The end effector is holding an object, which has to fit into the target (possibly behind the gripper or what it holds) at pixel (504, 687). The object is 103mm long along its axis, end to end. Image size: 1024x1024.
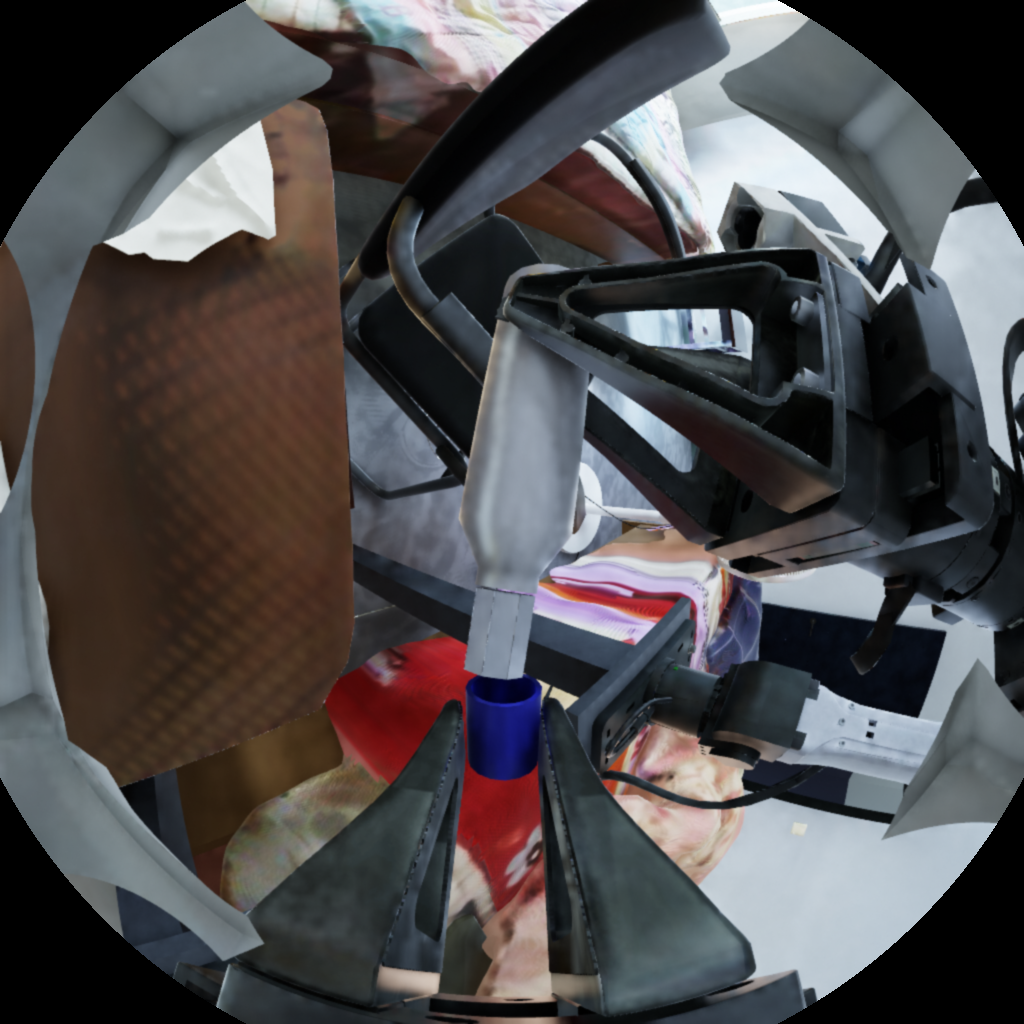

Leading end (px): (492, 671)
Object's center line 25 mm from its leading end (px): (509, 561)
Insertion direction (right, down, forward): [-0.02, 1.00, 0.06]
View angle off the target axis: 61°
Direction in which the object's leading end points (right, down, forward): [-0.15, 0.97, -0.17]
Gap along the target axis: 5.8 mm
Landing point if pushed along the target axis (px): (492, 693)
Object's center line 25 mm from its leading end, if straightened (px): (493, 562)
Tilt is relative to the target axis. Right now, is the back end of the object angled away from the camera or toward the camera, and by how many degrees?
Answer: Away from the camera, 13 degrees
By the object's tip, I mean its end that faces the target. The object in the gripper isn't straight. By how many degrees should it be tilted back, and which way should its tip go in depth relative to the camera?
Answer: 13°, tip away from the camera
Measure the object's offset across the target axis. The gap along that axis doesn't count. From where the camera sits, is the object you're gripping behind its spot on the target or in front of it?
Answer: In front
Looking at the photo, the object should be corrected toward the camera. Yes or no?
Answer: No
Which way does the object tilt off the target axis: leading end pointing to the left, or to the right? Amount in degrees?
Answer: 8° left
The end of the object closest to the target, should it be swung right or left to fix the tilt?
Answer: It should be swung right.
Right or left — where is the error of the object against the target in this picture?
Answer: Left
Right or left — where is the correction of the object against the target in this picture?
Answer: Right
